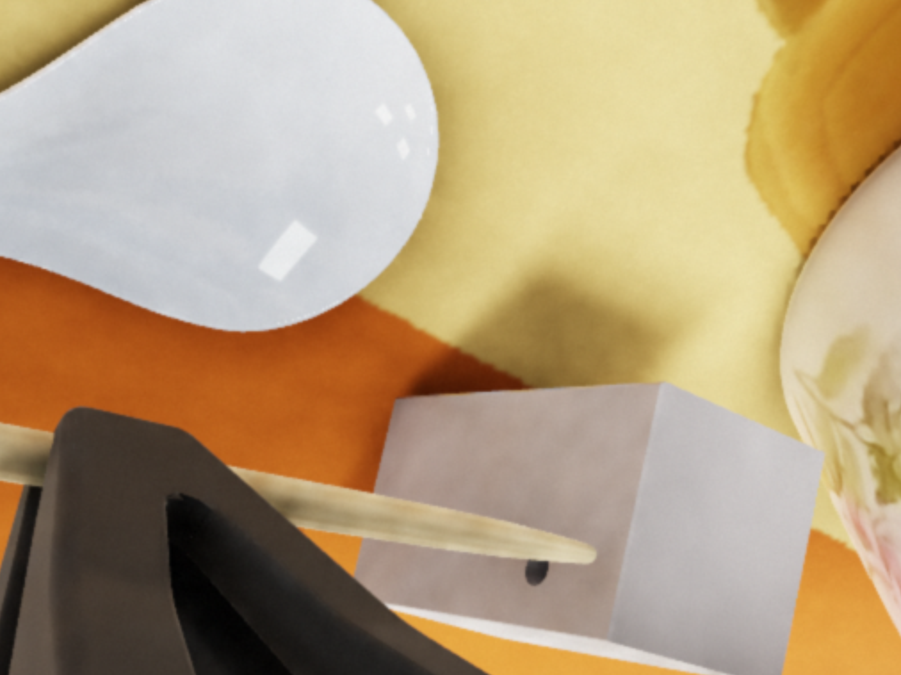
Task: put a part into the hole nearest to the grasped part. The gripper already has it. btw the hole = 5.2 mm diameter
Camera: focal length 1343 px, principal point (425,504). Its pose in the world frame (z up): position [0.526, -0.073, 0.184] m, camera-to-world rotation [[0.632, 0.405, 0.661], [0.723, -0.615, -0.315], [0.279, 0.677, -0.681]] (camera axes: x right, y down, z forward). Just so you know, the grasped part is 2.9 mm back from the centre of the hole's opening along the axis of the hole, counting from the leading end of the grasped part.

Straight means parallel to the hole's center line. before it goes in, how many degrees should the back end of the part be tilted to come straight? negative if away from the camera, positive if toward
-8.8°
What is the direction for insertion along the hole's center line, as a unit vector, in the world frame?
[0.97, 0.23, 0.00]
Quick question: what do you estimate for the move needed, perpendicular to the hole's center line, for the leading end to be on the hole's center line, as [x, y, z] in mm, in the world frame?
[2.7, -11.2, -8.9]
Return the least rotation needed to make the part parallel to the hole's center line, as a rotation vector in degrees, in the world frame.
[2, -10, 0]
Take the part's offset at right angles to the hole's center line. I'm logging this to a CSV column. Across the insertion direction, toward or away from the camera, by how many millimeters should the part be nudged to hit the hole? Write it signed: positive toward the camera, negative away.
-13.9
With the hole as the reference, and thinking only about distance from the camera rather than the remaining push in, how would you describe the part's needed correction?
Further from the camera
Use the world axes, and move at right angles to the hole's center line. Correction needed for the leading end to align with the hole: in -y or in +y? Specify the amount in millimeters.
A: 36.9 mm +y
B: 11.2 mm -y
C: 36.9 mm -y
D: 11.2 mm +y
B
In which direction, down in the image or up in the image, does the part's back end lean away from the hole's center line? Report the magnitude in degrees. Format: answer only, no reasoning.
Down, 5.4 degrees
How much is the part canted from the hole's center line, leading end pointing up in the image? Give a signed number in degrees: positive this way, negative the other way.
5.4
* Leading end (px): (591,554)
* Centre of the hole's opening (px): (536,568)
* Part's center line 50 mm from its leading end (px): (321,508)
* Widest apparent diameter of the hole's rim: 35 px
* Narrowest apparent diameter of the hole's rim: 22 px
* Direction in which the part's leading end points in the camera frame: [0.71, 0.13, 0.69]
